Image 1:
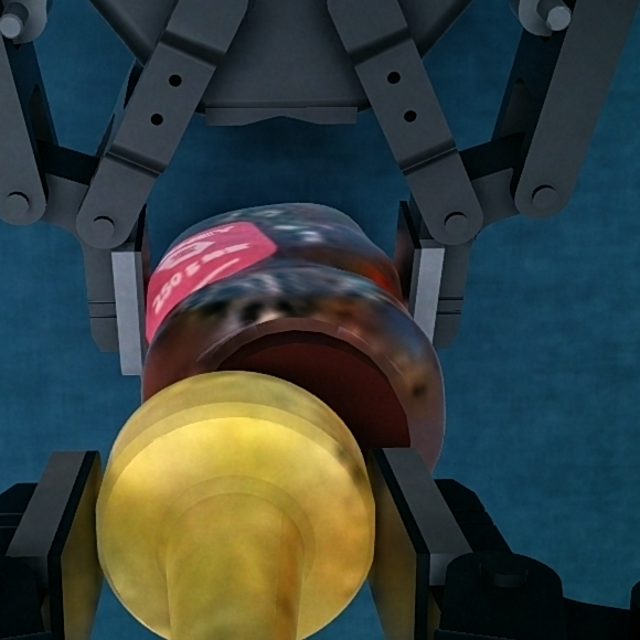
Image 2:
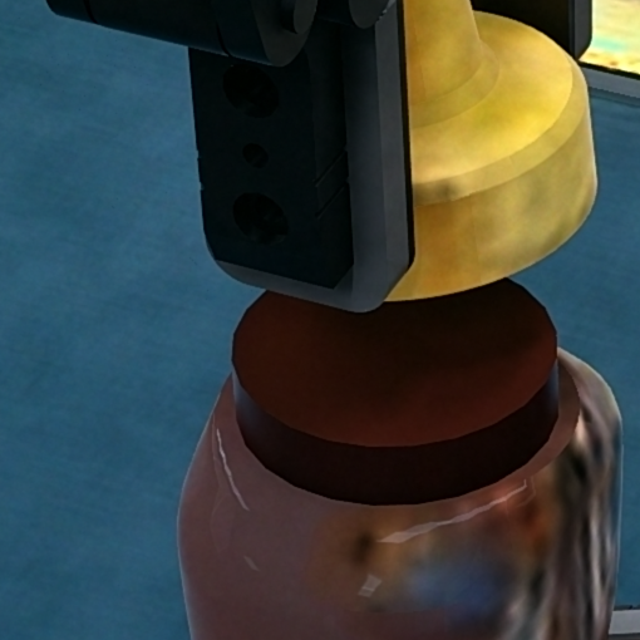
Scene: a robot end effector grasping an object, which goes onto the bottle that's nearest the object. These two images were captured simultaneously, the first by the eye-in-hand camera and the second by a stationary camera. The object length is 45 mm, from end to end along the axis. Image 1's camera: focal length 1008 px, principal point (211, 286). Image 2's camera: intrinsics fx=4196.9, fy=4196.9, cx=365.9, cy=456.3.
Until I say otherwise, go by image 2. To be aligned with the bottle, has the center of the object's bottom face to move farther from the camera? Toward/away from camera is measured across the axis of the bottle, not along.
no
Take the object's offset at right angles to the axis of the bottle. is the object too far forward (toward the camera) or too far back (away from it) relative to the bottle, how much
too far back, 11.7 mm
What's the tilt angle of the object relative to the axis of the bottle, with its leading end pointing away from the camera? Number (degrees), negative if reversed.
-3
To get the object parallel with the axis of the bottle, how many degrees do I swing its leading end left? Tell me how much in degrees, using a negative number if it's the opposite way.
3
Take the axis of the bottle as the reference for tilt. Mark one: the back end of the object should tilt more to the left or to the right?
right
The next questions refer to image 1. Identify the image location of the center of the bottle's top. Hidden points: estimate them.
(301, 448)
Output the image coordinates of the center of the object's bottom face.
(234, 492)
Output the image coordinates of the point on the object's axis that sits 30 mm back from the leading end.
(235, 598)
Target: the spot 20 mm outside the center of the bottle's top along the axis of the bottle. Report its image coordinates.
(313, 496)
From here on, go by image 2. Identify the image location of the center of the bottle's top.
(393, 344)
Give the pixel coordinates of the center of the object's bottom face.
(411, 203)
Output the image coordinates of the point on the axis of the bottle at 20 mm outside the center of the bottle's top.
(387, 199)
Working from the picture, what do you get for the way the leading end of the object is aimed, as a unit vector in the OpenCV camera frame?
[0.09, 0.81, 0.59]
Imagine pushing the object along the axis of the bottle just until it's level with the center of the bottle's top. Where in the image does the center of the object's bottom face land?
(414, 282)
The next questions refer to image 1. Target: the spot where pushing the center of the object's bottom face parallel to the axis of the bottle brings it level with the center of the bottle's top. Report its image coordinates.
(233, 465)
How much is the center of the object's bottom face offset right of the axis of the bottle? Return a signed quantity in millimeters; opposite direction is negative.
-11.9
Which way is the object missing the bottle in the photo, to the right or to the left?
It's missing it to the left.
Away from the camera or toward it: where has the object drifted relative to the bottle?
Away from it
